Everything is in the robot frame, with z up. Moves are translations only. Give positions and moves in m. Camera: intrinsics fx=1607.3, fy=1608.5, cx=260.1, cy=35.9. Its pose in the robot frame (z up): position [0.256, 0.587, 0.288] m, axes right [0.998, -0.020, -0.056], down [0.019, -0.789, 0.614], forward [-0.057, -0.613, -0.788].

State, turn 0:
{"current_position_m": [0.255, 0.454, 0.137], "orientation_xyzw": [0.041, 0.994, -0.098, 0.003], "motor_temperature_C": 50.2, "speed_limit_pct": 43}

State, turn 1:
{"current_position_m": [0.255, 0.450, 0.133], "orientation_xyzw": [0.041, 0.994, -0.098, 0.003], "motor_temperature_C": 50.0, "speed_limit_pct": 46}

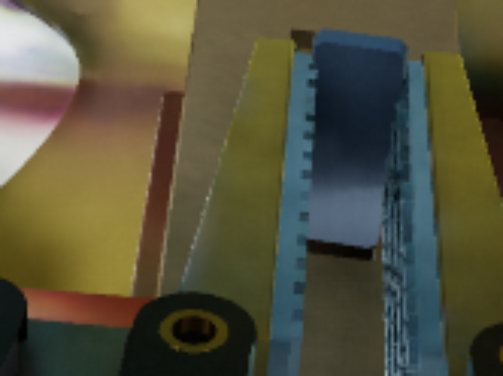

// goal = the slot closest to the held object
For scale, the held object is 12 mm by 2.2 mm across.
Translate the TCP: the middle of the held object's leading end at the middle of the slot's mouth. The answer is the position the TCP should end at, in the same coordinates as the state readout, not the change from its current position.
[0.254, 0.442, 0.126]
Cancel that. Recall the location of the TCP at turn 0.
[0.255, 0.454, 0.137]
